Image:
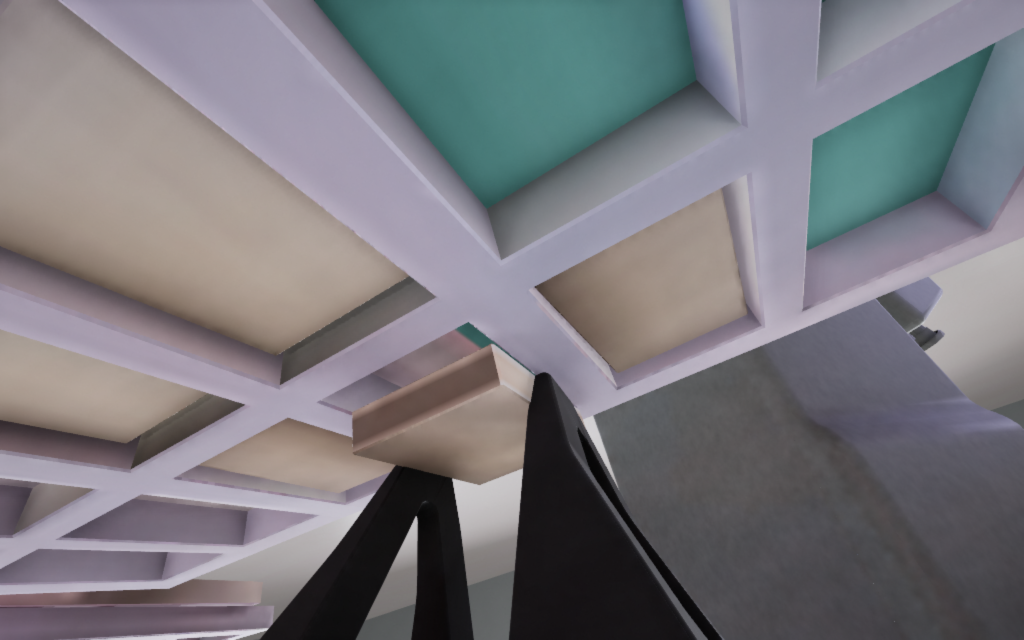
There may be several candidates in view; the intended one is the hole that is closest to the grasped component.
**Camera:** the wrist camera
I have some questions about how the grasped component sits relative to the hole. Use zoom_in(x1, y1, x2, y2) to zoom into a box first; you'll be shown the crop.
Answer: zoom_in(220, 150, 670, 600)
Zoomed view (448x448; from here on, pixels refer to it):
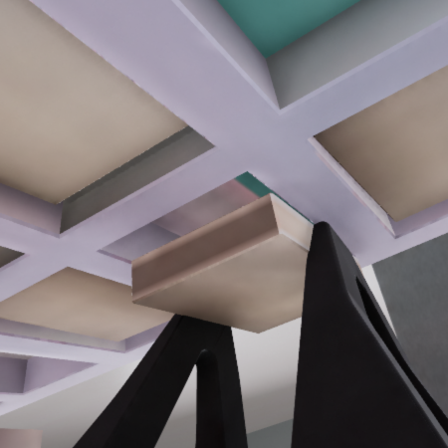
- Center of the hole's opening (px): (244, 253)
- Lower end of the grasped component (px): (259, 259)
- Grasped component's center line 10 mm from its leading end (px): (267, 296)
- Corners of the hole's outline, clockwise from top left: (97, 251), (247, 171), (354, 254), (242, 302)
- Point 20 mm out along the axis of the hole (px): (257, 330)
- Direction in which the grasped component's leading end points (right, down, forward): [-0.22, -0.80, 0.56]
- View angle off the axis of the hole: 64°
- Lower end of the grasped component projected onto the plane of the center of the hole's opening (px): (258, 253)

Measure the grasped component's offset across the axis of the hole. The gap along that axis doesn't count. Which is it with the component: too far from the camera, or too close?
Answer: Too far from the camera, 2.1 mm.

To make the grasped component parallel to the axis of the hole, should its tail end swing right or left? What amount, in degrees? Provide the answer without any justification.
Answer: Left, 1°

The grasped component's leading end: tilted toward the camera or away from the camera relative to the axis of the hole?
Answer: Toward

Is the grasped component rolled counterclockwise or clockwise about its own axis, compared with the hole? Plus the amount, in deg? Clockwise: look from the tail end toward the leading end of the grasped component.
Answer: Clockwise, 1°

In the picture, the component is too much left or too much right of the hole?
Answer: Too much right

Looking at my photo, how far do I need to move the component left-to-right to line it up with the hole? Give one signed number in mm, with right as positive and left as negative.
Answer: -3.7 mm
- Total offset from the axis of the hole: 4.2 mm
